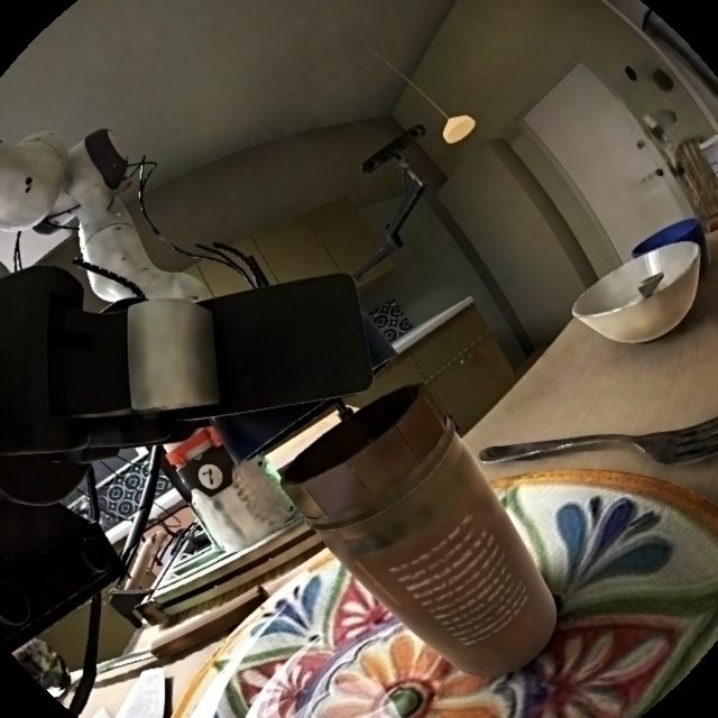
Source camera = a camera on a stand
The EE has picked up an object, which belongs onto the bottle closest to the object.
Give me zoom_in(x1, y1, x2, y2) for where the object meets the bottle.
zoom_in(180, 280, 540, 640)
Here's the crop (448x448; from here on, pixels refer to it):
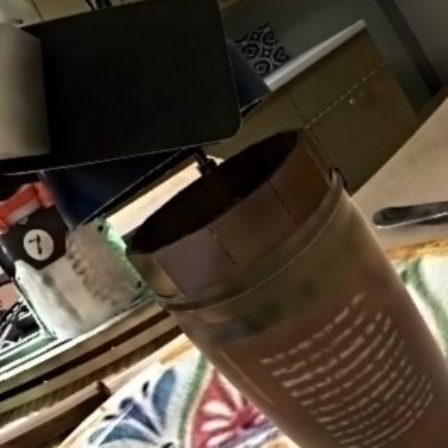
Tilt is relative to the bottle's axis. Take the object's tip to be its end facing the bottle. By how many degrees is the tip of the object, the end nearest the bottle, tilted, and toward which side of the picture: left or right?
2° to the right
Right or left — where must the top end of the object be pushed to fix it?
It must be pushed to the right.
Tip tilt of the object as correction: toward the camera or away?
As correction, the tip should be tilted 7° away from the camera.
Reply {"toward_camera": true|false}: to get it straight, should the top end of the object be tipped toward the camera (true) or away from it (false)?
{"toward_camera": true}
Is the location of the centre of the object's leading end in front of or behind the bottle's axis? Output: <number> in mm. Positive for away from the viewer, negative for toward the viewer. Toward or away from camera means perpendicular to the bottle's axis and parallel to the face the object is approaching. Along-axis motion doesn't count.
+3.0
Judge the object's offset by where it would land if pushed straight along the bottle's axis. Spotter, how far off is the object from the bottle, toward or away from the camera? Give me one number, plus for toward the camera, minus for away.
-3.0 mm
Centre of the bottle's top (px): (211, 186)
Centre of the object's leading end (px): (173, 163)
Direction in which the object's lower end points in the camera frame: [0.58, 0.81, -0.10]
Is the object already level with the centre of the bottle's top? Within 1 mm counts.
No
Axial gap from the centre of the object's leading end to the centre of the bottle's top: 8.0 mm
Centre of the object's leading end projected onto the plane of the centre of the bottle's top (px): (194, 195)
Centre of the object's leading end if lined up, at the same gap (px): (190, 154)
